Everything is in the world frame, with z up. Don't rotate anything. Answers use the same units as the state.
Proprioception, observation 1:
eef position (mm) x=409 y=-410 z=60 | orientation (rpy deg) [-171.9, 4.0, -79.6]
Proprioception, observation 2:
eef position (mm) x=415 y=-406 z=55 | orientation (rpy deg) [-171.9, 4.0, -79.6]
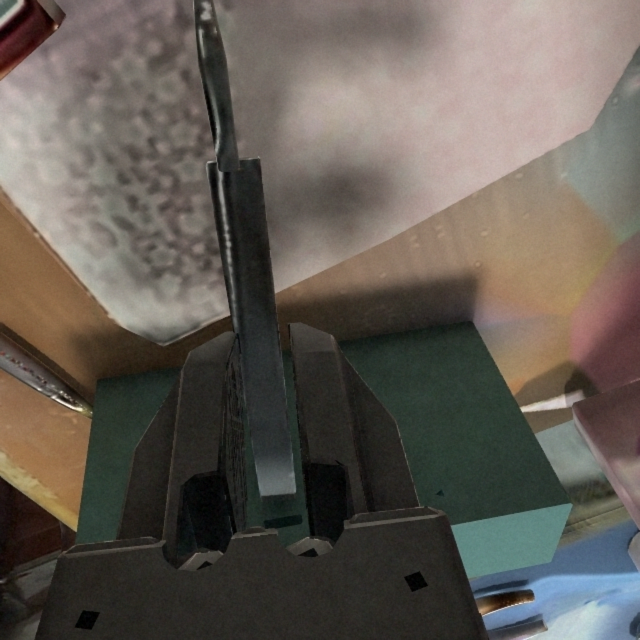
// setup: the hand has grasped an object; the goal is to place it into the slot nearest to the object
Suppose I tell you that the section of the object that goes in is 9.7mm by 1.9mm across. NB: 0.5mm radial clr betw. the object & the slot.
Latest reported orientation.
[-171.9, 4.0, -79.6]
